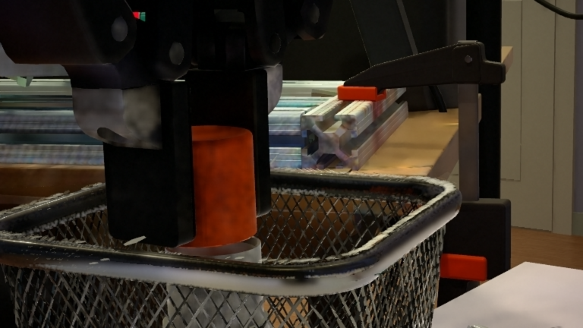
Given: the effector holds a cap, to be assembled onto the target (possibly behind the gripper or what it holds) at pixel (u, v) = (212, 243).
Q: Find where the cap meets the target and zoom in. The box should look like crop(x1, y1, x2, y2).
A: crop(80, 70, 290, 280)
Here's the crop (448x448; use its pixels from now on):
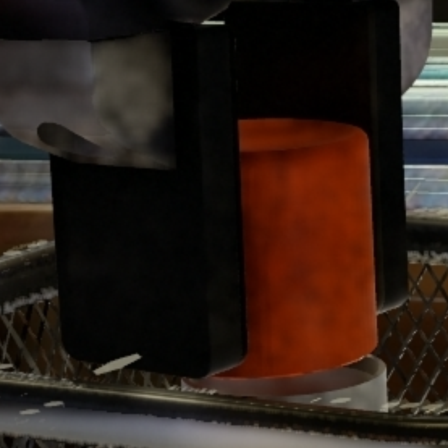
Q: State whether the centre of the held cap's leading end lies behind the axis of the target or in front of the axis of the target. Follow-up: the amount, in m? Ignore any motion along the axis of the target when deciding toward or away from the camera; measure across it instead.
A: 0.002 m in front
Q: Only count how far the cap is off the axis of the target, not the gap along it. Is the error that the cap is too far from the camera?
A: No
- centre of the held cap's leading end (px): (259, 349)
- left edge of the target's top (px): (180, 375)
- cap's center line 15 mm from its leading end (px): (253, 222)
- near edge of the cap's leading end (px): (260, 379)
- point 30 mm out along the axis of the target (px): (273, 116)
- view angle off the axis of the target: 76 degrees
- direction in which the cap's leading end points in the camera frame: [0.03, 0.98, 0.18]
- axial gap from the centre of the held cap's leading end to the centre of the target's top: 0.003 m
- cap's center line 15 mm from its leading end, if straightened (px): (253, 221)
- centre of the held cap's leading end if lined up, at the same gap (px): (282, 344)
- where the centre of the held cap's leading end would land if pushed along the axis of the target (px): (260, 374)
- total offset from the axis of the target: 0.003 m
